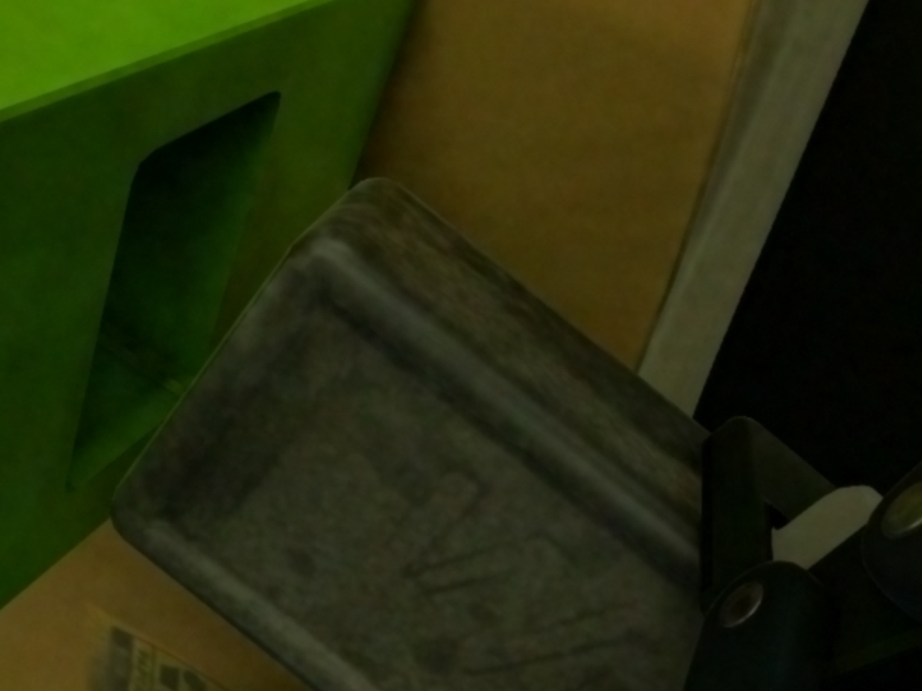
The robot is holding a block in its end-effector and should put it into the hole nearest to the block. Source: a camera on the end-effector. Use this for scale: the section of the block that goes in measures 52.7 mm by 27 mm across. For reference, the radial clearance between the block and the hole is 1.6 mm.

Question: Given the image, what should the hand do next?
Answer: Swing the block's back end 6.3° up in the image and 16.0° closer to the camera, pivoting on its leading end. Twist it 10.8° counterclockwise, as seen from its back end. Move the block 3.4 mm farther from the camera. Then push it straight in.

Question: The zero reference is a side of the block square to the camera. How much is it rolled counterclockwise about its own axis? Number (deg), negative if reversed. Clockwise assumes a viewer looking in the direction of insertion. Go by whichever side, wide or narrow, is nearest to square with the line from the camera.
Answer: 31.0

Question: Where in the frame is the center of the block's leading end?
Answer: (231, 333)

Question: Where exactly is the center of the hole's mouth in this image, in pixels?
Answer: (170, 298)

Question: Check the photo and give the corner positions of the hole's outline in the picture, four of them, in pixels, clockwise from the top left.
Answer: (137, 153), (285, 86), (193, 398), (61, 500)

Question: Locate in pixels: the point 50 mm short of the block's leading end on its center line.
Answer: (537, 578)

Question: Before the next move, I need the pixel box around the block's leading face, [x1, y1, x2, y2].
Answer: [94, 166, 366, 503]

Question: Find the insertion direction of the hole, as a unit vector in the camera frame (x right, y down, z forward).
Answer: [-0.83, -0.50, 0.25]

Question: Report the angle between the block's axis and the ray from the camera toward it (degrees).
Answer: 86.9°

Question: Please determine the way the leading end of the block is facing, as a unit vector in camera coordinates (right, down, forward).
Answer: [-0.78, -0.63, -0.02]

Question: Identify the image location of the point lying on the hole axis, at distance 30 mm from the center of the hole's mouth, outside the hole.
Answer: (358, 418)

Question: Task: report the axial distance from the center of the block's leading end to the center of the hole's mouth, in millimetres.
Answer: 11.0 mm

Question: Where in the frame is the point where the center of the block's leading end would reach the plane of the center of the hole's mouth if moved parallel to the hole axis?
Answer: (163, 290)

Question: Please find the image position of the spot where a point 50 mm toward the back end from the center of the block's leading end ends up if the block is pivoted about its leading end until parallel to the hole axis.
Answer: (577, 552)
